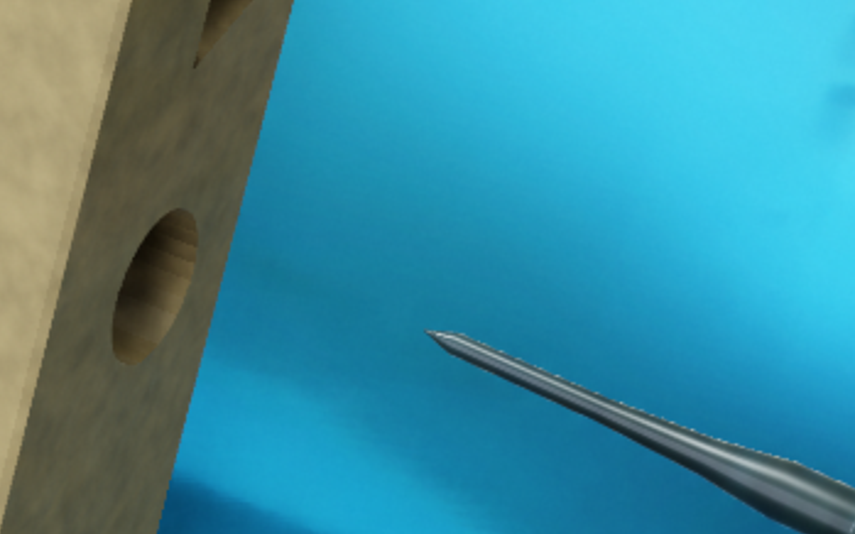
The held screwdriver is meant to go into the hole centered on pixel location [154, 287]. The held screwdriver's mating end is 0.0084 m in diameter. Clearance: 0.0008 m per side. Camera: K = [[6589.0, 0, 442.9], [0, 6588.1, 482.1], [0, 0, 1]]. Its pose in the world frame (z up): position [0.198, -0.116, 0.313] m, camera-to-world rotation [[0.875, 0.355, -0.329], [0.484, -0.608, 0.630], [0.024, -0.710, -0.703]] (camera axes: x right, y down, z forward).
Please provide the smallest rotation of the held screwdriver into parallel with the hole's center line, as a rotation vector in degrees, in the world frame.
[0, -9, -5]
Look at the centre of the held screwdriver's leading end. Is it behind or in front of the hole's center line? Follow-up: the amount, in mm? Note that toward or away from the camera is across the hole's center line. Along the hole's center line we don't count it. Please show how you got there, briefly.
Leading end at (423, 330), hole at (154, 287)
Gap along the axis ≈ 19.8 mm
Pushed straight in, it lands at (123, 210)
Its miss has a component of 57.1 px toward the viewer
Scale that way ≈ 6.53 px/mm
Offset = 57.1 / 6.53 = 8.7 mm
So: In front, 8.7 mm
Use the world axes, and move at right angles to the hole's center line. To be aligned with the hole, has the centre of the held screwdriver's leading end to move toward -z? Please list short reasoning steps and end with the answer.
Move toward the bottom of the picture ≈ 3.5 mm, along [0.00, -0.73, -0.68]
Move away from the viewer ≈ 8.7 mm, along [0.00, 0.68, -0.73]
z: 3.5 × -0.68 + 8.7 × -0.73 = -8.7 mm
So: Yes
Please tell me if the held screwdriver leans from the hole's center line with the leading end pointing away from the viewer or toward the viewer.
Toward
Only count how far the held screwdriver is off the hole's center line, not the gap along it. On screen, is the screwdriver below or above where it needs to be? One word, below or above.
above
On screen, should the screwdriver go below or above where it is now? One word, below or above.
below
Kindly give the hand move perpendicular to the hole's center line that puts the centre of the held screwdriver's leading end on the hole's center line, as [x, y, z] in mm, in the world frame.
[0.0, 3.4, -8.8]
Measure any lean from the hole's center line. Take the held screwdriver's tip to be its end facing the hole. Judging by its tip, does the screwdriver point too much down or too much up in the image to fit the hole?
up
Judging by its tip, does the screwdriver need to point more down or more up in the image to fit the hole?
down
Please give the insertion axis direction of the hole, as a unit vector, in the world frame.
[-1.00, 0.00, 0.00]
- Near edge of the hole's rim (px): (124, 275)
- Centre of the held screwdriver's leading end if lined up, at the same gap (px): (448, 405)
